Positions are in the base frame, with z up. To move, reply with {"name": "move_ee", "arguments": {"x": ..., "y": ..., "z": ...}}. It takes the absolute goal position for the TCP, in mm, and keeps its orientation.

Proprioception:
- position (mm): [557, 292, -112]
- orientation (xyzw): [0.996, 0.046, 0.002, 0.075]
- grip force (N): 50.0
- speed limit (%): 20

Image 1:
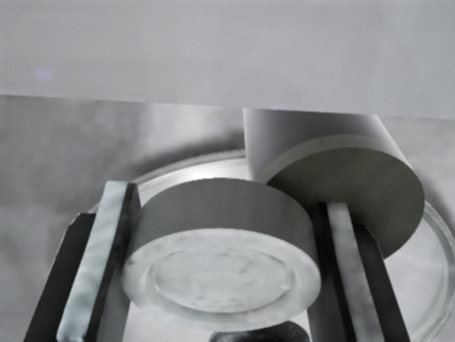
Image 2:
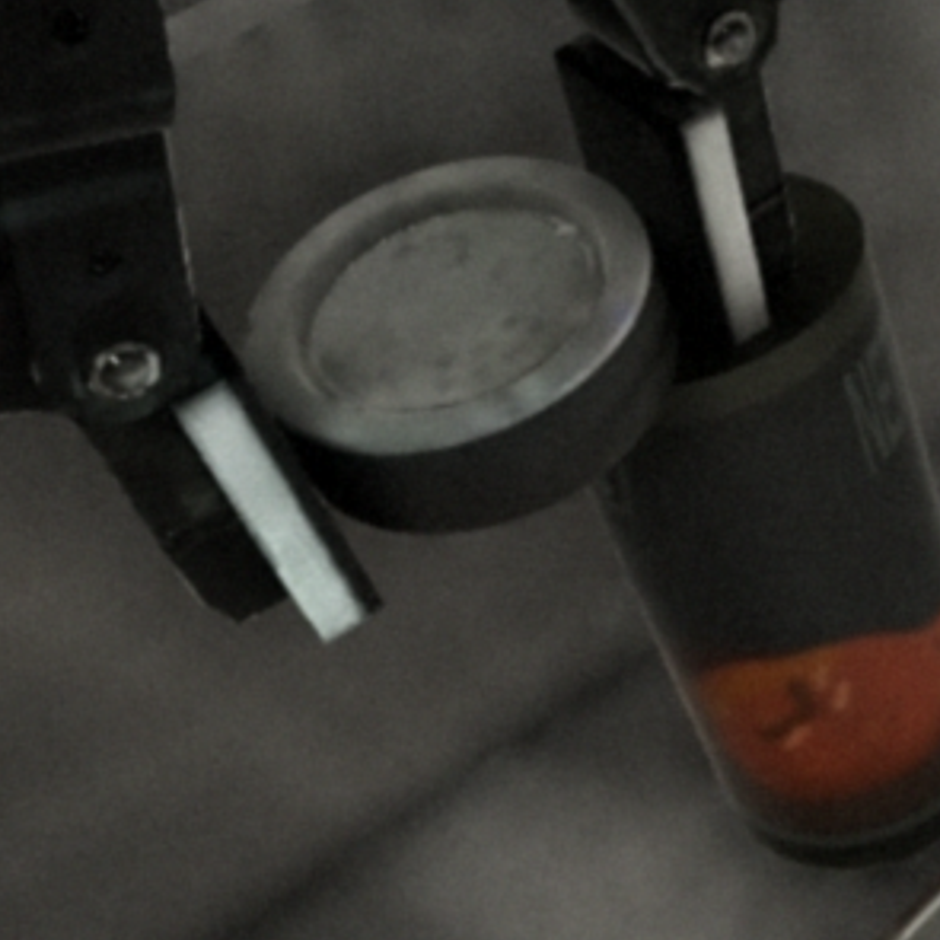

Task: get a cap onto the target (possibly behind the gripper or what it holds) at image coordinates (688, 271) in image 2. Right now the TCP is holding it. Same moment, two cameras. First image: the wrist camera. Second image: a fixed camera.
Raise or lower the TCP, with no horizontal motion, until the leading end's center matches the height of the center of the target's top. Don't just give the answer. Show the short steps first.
Now at [557, 292, -112]
Move by [0, 0, -4]
x: 557 + 0 = 557
y: 292 + 0 = 292
z: -112 - 4 = -116
Final answer: {"name": "move_ee", "arguments": {"x": 557, "y": 292, "z": -116}}
